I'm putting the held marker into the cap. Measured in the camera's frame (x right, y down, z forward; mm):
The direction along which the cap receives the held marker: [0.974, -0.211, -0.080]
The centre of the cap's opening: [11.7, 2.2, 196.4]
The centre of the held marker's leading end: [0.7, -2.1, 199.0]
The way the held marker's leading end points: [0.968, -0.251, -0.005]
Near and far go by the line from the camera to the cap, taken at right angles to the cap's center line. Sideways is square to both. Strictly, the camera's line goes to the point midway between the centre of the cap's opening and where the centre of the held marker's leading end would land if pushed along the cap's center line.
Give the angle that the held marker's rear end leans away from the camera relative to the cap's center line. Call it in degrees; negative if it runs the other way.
-4
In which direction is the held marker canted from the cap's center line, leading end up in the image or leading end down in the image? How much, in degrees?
2° up
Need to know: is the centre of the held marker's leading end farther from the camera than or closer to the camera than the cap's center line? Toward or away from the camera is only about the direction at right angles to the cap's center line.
farther
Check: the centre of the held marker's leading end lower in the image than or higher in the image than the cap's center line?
higher
